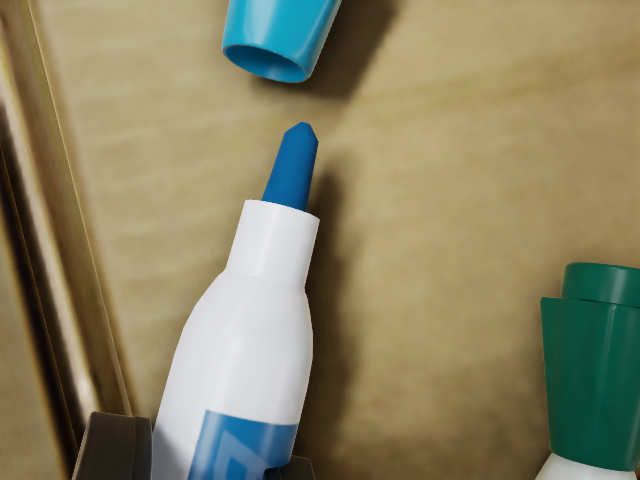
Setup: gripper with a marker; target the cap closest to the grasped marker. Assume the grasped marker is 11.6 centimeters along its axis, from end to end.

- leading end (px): (304, 124)
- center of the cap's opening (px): (265, 64)
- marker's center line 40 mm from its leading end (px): (227, 424)
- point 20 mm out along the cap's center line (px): (223, 207)
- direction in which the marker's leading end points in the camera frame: [0.24, -0.96, 0.11]
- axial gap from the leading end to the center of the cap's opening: 6.4 mm

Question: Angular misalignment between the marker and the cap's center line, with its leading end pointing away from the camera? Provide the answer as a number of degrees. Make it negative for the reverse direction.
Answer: +1
